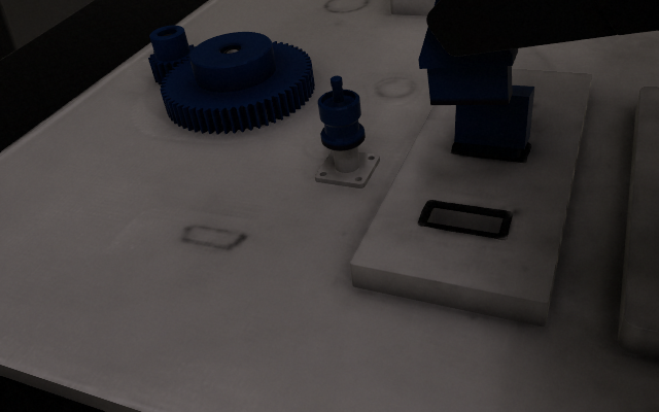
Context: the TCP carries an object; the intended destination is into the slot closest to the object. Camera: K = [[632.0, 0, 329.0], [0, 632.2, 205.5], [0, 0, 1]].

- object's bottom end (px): (471, 99)
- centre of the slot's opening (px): (464, 219)
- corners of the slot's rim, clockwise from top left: (433, 205), (503, 216), (498, 233), (426, 222)
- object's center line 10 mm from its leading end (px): (468, 59)
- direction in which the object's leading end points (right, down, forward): [0.18, 0.84, 0.51]
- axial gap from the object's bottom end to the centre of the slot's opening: 35.2 mm
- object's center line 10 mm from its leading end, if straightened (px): (472, 61)
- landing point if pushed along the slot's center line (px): (468, 213)
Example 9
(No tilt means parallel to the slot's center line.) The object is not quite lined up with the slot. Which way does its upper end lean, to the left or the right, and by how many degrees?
To the left, 5°
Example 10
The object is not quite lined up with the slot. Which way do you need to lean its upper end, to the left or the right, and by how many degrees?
To the right, 5°
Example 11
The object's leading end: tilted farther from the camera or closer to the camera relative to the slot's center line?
closer
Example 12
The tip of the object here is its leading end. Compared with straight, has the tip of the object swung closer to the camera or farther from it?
closer
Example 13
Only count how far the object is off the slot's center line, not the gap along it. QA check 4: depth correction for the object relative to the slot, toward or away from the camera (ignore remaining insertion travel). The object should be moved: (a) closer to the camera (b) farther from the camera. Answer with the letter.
a
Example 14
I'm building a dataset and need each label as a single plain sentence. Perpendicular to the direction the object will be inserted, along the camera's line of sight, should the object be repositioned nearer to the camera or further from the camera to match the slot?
It should be repositioned nearer to the camera.
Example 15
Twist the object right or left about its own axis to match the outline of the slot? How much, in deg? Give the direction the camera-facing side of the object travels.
left, 2°
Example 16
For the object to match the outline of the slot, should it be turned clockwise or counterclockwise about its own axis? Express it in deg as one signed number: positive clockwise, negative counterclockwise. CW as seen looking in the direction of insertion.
2
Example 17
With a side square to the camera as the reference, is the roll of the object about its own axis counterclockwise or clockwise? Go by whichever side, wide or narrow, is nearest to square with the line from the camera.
clockwise
